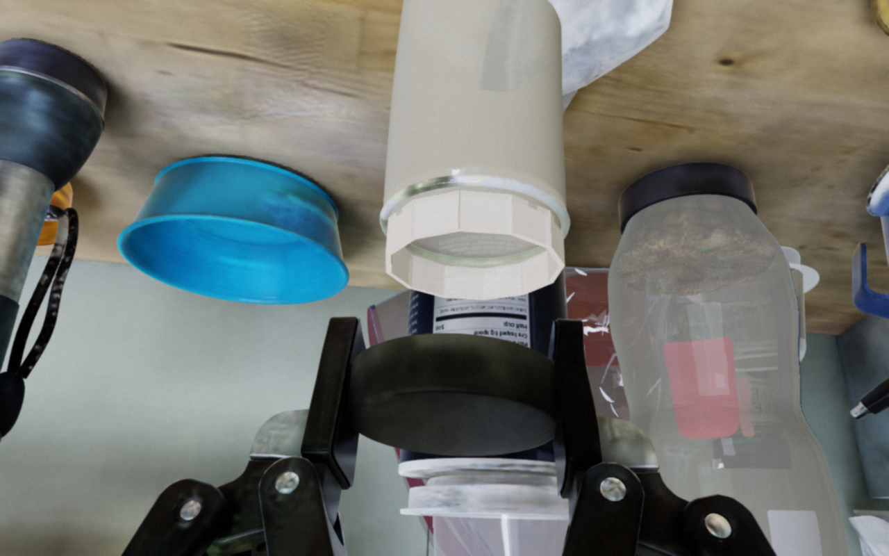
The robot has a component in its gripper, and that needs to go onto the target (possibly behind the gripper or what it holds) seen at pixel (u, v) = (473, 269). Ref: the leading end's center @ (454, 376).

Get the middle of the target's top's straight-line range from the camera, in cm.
15.0 cm
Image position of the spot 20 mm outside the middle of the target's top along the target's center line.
(471, 346)
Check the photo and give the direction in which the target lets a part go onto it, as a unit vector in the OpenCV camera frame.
[0.03, -0.93, 0.38]
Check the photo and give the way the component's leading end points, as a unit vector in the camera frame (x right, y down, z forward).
[0.03, -0.86, 0.52]
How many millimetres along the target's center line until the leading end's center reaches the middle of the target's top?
25.3 mm
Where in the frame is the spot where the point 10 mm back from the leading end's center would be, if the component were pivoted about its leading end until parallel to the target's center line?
(453, 417)
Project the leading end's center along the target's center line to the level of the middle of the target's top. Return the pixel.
(457, 281)
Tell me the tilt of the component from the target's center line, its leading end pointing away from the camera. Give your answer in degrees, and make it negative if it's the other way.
9
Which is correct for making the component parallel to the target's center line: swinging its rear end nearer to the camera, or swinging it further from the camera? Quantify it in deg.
Further, 9 degrees
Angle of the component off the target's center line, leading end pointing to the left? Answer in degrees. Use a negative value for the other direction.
0
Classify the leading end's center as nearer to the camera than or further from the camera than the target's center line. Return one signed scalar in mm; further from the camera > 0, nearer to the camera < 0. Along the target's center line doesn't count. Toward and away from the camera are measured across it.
8.4
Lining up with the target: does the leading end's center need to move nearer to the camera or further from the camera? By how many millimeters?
Nearer, 8.4 mm
